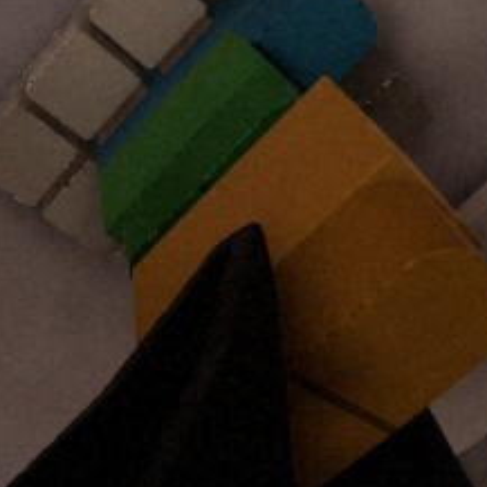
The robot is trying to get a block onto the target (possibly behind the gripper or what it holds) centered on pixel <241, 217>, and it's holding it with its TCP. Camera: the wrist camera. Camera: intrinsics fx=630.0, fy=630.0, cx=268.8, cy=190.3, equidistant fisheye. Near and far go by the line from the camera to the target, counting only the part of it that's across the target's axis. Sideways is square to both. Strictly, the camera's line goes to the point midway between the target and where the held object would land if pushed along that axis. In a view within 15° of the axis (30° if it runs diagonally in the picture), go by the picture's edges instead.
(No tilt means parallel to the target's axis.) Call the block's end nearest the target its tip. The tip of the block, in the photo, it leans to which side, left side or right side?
right
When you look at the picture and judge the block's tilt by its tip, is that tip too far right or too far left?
The tip is too far right.
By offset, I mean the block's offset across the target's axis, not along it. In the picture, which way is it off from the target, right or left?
right
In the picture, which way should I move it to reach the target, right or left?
left
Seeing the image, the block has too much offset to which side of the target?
The right
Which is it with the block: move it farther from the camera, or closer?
Move it farther from the camera, 1.3 mm.
